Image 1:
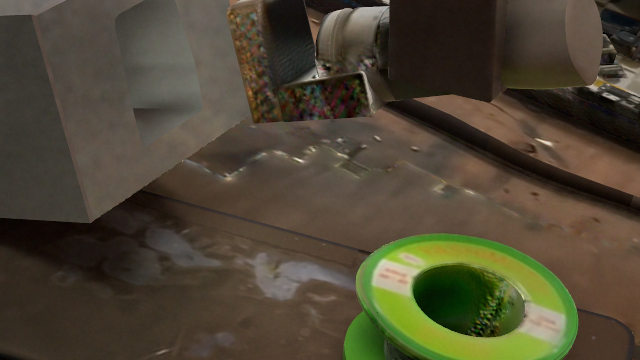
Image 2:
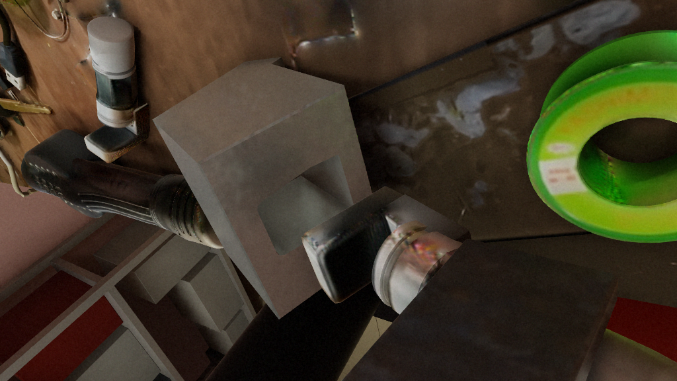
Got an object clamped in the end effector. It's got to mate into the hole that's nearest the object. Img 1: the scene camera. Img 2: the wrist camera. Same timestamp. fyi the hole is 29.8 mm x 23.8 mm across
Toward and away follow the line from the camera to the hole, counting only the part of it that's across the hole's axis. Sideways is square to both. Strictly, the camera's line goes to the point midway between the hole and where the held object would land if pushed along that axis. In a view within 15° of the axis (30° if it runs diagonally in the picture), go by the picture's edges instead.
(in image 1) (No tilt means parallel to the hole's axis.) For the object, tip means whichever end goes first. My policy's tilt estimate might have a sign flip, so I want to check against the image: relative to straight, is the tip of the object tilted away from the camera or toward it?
The tip is tilted toward the camera.
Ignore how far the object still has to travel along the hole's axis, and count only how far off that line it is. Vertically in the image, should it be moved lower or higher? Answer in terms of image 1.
Lower
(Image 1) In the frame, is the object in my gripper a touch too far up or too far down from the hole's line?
up
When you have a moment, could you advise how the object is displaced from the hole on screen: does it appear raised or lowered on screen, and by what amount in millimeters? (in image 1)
Raised, 2.2 mm
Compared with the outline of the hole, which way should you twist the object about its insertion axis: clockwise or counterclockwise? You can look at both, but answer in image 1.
Twist it counterclockwise.
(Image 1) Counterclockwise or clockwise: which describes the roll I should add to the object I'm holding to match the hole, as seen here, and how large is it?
Counterclockwise, 2°.
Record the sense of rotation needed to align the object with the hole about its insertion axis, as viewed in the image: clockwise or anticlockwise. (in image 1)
anticlockwise
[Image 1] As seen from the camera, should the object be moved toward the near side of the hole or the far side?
near
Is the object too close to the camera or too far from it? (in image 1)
Too far
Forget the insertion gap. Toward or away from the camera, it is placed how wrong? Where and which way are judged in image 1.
Too far away from the camera
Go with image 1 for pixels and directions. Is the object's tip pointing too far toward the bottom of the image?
Yes
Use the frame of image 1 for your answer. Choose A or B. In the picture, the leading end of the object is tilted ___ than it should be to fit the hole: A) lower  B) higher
A
